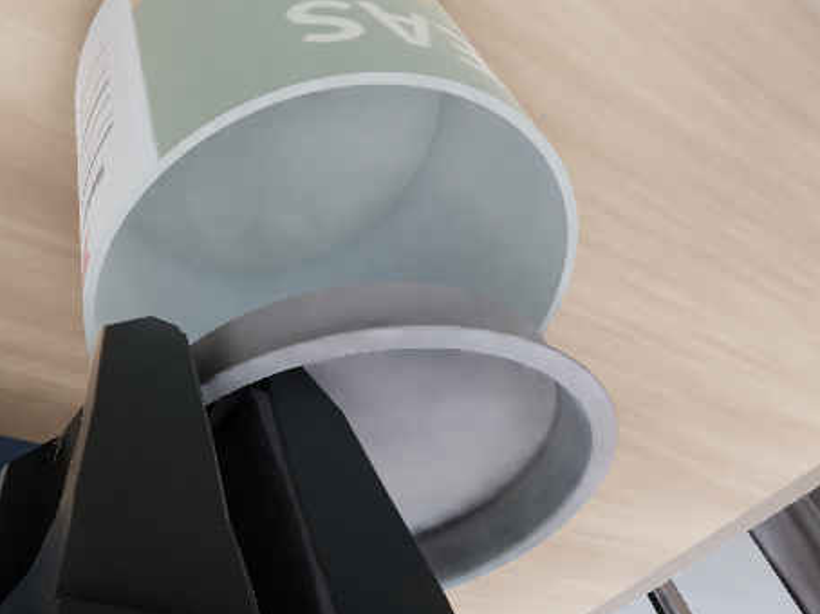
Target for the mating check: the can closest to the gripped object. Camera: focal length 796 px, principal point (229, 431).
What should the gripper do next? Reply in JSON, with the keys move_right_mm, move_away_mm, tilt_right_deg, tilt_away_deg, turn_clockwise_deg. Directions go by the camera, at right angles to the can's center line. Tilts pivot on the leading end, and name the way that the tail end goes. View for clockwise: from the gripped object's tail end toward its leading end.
{"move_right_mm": 4.3, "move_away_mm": -16.3, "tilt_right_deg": 3, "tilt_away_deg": -3, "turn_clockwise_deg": 0}
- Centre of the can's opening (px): (332, 316)
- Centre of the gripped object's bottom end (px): (339, 443)
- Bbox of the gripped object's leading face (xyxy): [125, 280, 558, 549]
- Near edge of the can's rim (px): (267, 103)
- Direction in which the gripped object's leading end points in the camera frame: [-0.10, -0.79, 0.60]
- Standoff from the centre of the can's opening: 7.5 mm
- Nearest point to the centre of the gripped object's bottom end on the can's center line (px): (346, 356)
